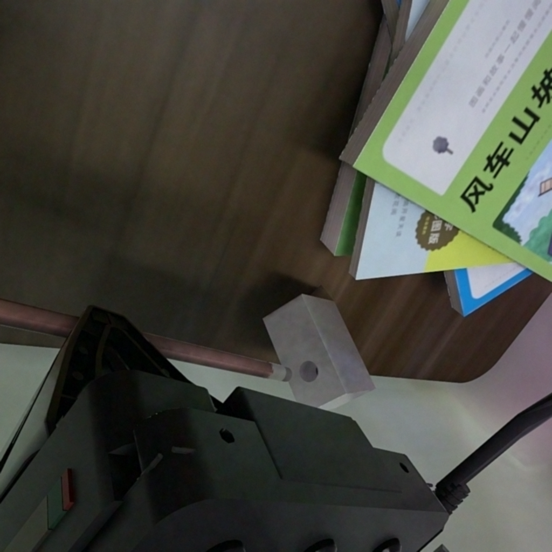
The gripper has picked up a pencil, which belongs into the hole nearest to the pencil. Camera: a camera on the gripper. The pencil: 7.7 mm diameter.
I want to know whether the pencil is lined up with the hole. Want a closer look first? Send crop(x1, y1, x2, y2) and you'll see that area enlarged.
crop(230, 310, 370, 450)
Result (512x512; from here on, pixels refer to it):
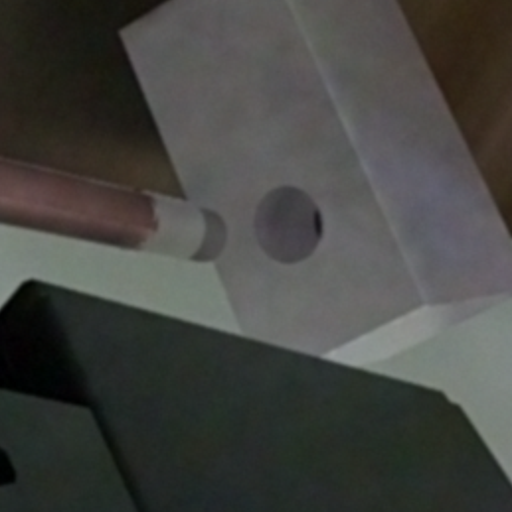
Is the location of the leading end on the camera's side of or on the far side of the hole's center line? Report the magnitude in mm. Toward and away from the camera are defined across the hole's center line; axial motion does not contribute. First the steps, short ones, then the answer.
Leading end at (210, 237), hole at (287, 224)
Gap along the axis ≈ 31.6 mm
Pushed straight in, it lands at (318, 229)
Its miss has a component of 31.0 px towards the camera
Scale that way ≈ 6.04 px/mm
Offset = 31.0 / 6.04 = 5.1 mm
Final answer: 5.1 mm to the camera's side
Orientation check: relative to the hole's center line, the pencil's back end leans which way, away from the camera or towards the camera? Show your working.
Leading end at (210, 237)
30 mm back along its center line: (52, 202)
If it were straight, that would be at (80, 247)
The difference has a component of 28.6 px away from the camera
At about 7.01 px/mm, that's 28.6 / 7.01 = 4.1 mm
Its back end leans asin(4.1 / 30) = 8° that way, so its leading end points towards the camera
Final answer: Away
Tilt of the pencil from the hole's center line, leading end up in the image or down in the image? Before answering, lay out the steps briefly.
Leading end at (210, 237)
30 mm back along its center line: (52, 202)
If it were straight, that would be at (80, 247)
The difference has a component of 46.7 px up in the image
At about 8.69 px/mm, that's 46.7 / 8.69 = 5.4 mm
Its back end leans asin(5.4 / 30) = 10° that way, so its leading end points down in the image
Final answer: Down
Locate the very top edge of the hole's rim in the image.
(284, 185)
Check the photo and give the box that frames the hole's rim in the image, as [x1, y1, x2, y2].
[253, 185, 322, 264]
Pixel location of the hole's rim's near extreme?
(322, 222)
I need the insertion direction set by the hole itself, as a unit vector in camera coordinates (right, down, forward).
[0.53, 0.14, 0.84]
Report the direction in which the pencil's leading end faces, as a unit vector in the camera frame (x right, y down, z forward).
[0.64, 0.29, 0.71]
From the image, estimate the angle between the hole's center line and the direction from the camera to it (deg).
28
